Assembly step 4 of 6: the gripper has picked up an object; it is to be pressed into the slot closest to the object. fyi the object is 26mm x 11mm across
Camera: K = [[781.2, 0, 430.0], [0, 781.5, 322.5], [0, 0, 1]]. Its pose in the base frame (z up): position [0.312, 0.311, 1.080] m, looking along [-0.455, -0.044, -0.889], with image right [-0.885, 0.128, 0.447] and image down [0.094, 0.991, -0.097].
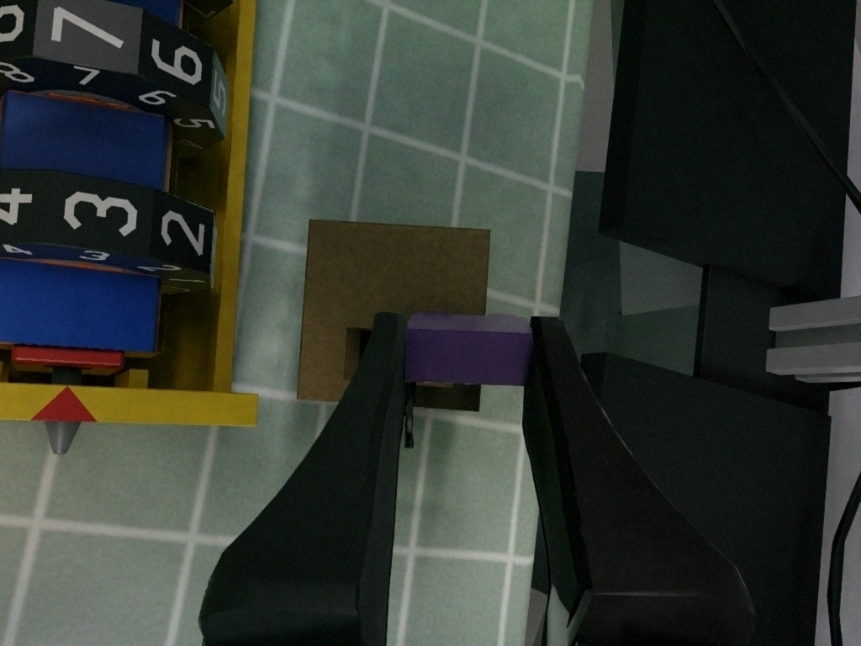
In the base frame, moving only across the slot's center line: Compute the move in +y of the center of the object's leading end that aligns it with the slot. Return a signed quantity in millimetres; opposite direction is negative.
+7.4

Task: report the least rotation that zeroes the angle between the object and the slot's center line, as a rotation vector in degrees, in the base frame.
[10, -2, -6]

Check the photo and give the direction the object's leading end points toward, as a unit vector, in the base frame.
[-0.51, -0.20, -0.84]

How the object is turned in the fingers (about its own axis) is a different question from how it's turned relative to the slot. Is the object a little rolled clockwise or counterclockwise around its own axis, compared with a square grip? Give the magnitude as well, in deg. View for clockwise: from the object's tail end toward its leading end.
1.4° clockwise

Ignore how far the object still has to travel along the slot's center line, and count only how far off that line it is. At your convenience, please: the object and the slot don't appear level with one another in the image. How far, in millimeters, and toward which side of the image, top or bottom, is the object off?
Toward the top, 9.9 mm

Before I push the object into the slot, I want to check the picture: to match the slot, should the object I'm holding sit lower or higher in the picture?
lower

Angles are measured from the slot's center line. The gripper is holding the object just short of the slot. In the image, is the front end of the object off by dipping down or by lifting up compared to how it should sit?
up

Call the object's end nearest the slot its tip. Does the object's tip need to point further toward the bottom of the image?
Yes

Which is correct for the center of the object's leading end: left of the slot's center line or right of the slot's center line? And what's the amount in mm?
18.3 mm right
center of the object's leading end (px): (469,319)
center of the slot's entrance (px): (399,357)
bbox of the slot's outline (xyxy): [343, 326, 456, 387]
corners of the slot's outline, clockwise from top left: (346,326), (456,333), (453,387), (343,380)
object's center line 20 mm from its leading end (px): (468,333)
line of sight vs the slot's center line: 4.7°
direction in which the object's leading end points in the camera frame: [0.05, -0.17, 0.98]

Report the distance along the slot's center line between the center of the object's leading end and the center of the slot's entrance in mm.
Can't tell exactly from nearly end-on: probably 0 to 10 mm. A side view would help.
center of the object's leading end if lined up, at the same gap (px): (398,357)
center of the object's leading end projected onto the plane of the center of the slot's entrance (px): (468,319)
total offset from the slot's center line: 20.8 mm
